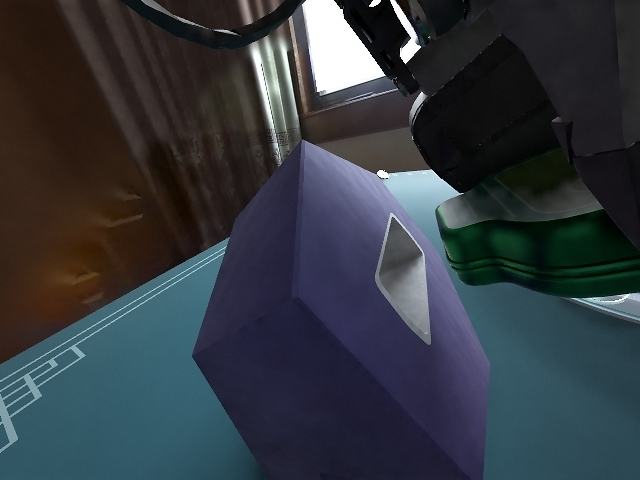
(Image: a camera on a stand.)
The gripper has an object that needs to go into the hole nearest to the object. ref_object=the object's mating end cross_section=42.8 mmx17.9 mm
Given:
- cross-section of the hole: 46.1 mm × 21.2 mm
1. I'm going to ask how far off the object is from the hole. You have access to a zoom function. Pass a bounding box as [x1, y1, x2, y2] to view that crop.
[310, 90, 610, 390]
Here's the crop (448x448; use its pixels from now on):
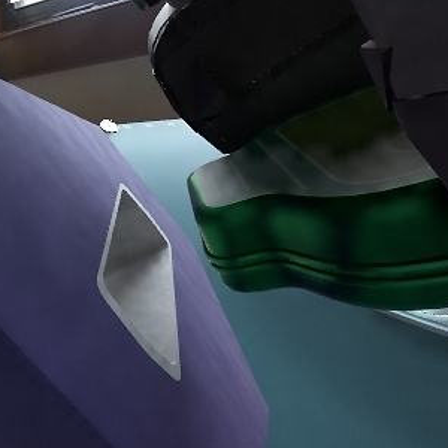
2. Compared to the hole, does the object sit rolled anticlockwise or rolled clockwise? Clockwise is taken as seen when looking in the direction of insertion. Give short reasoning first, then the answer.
Across its leading end, its midline runs from (183, 196) to (212, 262)
Matched to the hole, that would run from (183, 195) to (212, 263)
So it's rolled about 2° anticlockwise
=> Anticlockwise
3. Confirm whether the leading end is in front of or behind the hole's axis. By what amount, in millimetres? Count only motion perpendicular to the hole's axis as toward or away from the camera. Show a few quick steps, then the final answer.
Leading end at (198, 230), hole at (143, 257)
Gap along the axis ≈ 12.7 mm
Pushed straight in, it lands at (142, 257)
Its miss has a component of 1.4 px toward the viewer
Scale that way ≈ 1.51 px/mm
Offset = 1.4 / 1.51 = 0.9 mm
=> 0.9 mm in front
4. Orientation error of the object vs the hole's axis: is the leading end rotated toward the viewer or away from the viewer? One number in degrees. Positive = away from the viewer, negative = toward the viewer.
-6
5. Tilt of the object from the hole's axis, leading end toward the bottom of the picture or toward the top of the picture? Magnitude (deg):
11° up
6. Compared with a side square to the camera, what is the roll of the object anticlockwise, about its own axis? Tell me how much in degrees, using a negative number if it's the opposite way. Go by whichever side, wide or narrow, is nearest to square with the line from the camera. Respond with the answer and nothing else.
30
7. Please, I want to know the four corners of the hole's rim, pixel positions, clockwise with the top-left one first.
(123, 185), (168, 241), (177, 375), (100, 286)
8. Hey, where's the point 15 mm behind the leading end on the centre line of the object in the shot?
(290, 204)
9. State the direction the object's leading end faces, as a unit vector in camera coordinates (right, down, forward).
[-0.79, 0.32, 0.52]
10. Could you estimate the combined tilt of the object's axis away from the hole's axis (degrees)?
12
